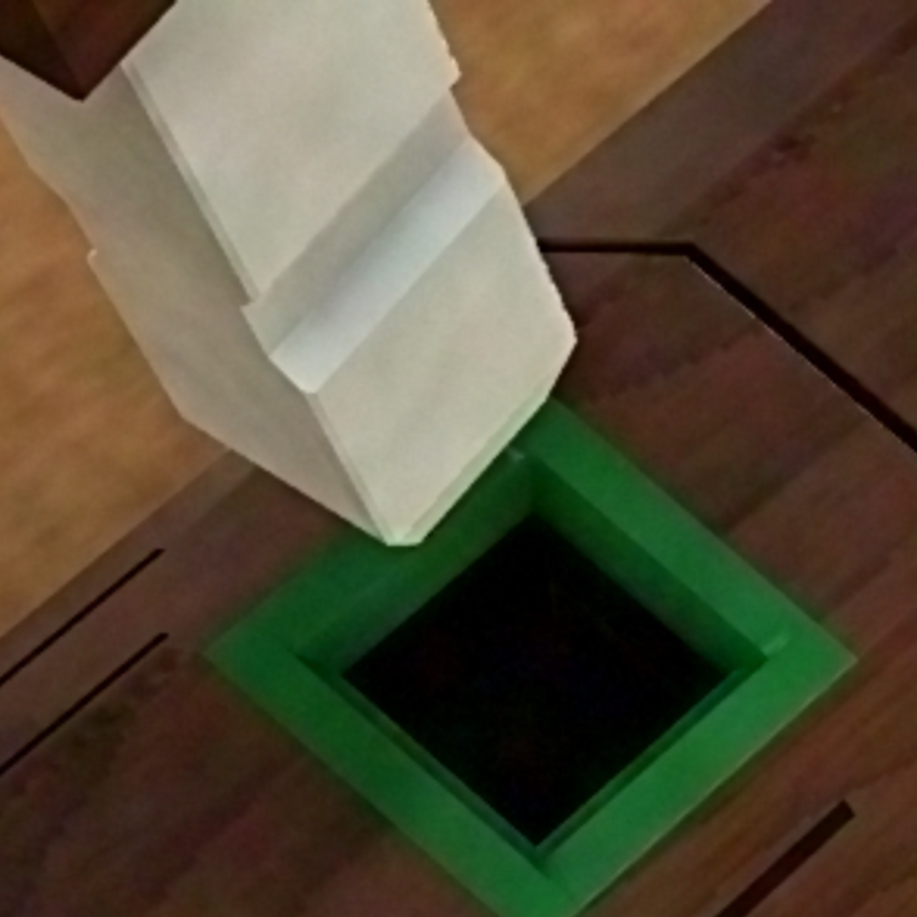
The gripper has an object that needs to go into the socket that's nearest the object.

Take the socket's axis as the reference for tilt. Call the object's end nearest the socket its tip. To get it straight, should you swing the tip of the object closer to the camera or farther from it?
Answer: farther

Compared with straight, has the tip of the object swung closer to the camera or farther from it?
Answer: closer

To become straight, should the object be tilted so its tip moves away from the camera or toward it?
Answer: It should be tilted so its tip moves away from the camera.

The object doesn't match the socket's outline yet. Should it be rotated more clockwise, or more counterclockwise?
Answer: It should be rotated more clockwise.

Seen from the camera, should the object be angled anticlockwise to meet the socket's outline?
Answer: No

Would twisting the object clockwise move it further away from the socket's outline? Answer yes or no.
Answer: No

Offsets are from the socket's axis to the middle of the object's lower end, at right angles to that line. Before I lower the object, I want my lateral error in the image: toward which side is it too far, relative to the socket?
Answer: The left.

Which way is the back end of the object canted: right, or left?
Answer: It's canted left.

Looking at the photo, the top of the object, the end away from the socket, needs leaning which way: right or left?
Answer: right

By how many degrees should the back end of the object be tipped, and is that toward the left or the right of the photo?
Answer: 14°, toward the right.
